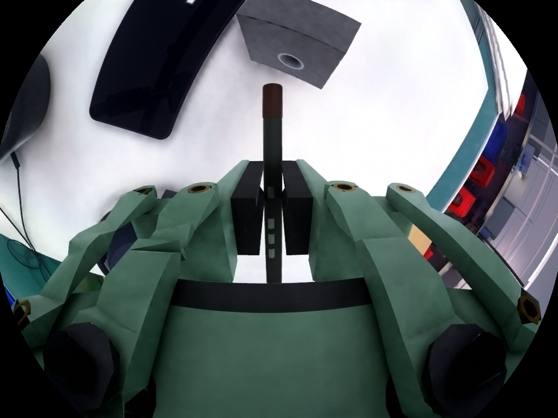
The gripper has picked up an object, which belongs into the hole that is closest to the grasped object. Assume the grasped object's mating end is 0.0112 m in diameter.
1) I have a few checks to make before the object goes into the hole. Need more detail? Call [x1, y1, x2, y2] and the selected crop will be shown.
[190, 40, 330, 180]
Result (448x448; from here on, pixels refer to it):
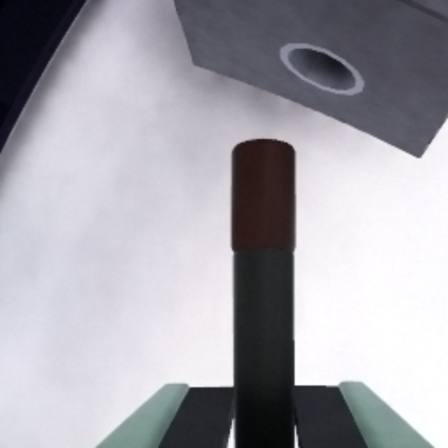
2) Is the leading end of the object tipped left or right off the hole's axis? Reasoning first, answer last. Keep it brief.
Leading end at x=263, y=146
50 mm back along its center line: x=264, y=425
If it were straight, that would be at x=139, y=400
The difference has a component of 122.9 px right
At about 5.73 px/mm, that's 122.9 / 5.73 = 21.4 mm
Its tail end leans asin(21.4 / 50) = 25° that way, so its leading end points left
Final answer: Left
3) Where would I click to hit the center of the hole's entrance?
x=321, y=69
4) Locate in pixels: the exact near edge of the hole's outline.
x=330, y=55
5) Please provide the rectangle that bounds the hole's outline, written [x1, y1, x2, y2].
[287, 48, 355, 90]
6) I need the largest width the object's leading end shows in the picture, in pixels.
64
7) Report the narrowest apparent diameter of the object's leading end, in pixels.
20
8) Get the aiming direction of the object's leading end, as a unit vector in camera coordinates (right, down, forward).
[0.00, -0.96, -0.28]
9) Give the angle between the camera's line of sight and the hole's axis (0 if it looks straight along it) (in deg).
64
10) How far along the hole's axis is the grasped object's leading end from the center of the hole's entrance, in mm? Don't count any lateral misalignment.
19.0 mm
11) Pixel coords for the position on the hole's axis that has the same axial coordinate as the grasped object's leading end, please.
x=275, y=151
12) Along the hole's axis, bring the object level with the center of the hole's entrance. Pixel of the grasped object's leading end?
x=310, y=64
